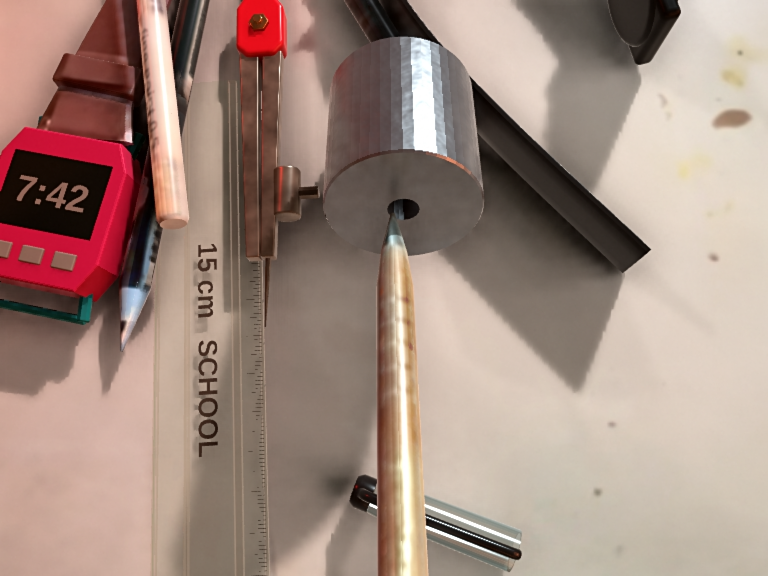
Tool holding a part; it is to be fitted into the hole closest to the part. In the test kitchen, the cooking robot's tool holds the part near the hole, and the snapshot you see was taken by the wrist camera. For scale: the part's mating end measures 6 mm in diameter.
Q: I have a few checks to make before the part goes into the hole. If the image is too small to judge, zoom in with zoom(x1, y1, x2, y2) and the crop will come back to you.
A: zoom(280, 160, 460, 340)
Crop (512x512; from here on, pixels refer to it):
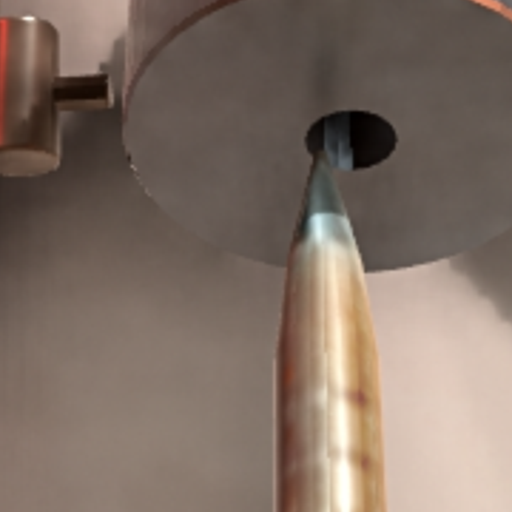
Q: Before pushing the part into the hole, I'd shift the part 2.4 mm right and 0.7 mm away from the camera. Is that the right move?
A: No. Tilt the part's back end 8° away from the camera, pivoting on its leading end. Then make that move, and push it straight in.
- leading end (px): (320, 154)
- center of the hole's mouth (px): (351, 140)
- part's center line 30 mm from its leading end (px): (328, 455)
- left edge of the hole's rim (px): (304, 141)
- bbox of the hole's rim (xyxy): [305, 110, 396, 169]
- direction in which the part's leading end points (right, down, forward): [-0.01, -0.75, 0.66]
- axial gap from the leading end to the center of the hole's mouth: 2.0 mm
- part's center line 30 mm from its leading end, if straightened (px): (324, 490)
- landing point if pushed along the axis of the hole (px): (320, 135)
